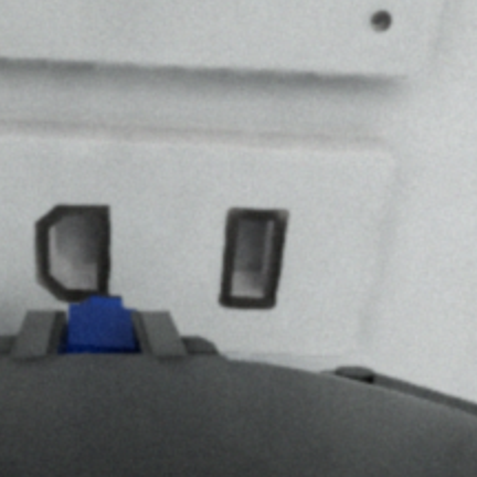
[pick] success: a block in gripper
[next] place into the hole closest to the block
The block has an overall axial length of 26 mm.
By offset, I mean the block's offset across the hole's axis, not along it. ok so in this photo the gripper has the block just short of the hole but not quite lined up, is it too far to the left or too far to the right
too far to the right
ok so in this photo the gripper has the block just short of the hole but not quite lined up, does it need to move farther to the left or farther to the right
farther to the left
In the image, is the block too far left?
No
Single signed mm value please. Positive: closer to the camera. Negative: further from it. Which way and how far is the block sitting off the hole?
-3.6
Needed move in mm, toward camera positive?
3.6 mm
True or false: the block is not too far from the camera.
False
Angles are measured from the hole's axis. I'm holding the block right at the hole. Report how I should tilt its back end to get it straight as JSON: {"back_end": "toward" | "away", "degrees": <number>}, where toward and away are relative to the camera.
{"back_end": "away", "degrees": 11}
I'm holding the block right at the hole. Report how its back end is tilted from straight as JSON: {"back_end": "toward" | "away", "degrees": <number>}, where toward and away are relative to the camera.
{"back_end": "toward", "degrees": 11}
